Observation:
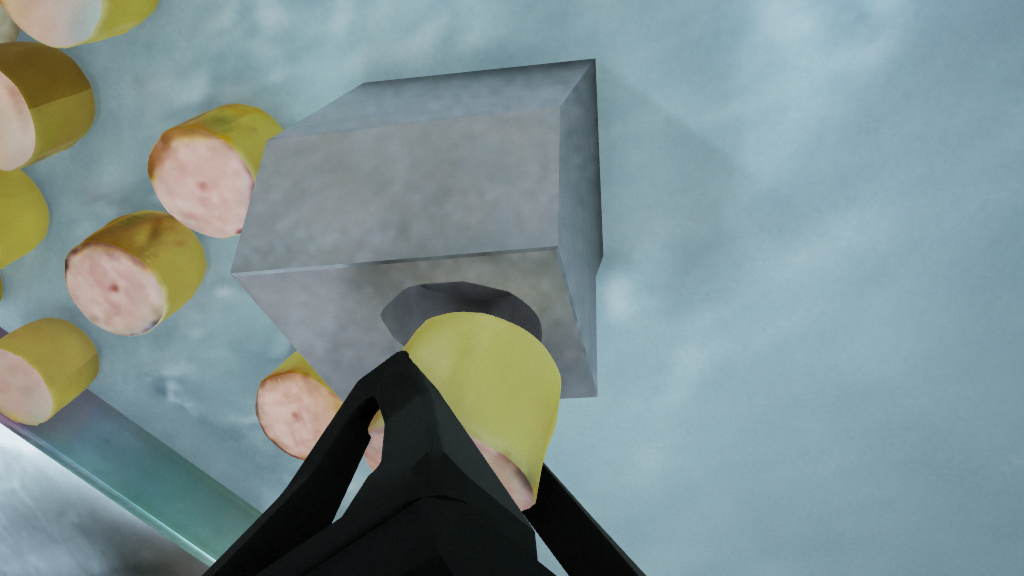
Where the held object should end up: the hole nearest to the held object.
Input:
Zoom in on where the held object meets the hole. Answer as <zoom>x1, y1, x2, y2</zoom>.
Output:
<zoom>360, 190, 710, 540</zoom>
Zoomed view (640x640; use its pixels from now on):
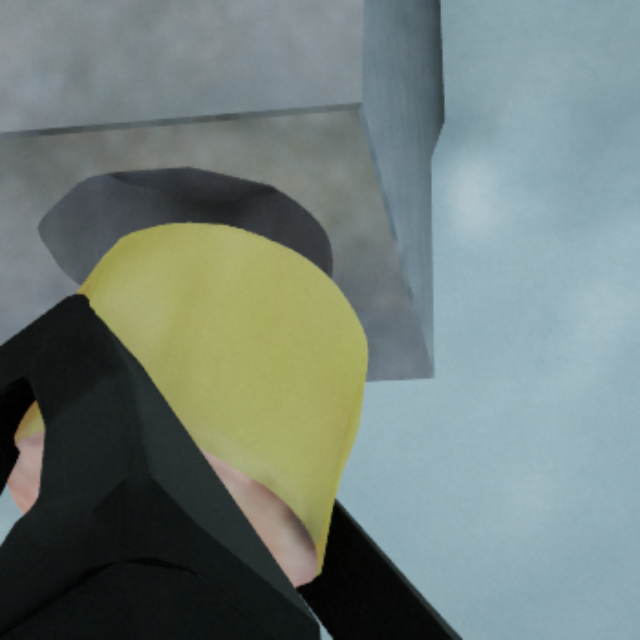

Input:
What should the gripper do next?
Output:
Tilt the held object's back end 13° to the right and 8° away from the viewer, pivoting on its leading end. Shift the held object 6.4 mm to the left and 4.9 mm away from the viewer. Then push it straight in.
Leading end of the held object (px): (236, 303)
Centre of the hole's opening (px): (191, 247)
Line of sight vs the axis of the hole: 60°
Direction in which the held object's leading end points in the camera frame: [0.26, -0.72, 0.65]

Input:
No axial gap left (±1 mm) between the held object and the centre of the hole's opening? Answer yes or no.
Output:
No
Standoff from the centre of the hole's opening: 10.4 mm
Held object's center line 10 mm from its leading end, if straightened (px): (231, 375)
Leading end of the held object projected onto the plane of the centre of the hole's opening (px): (240, 232)
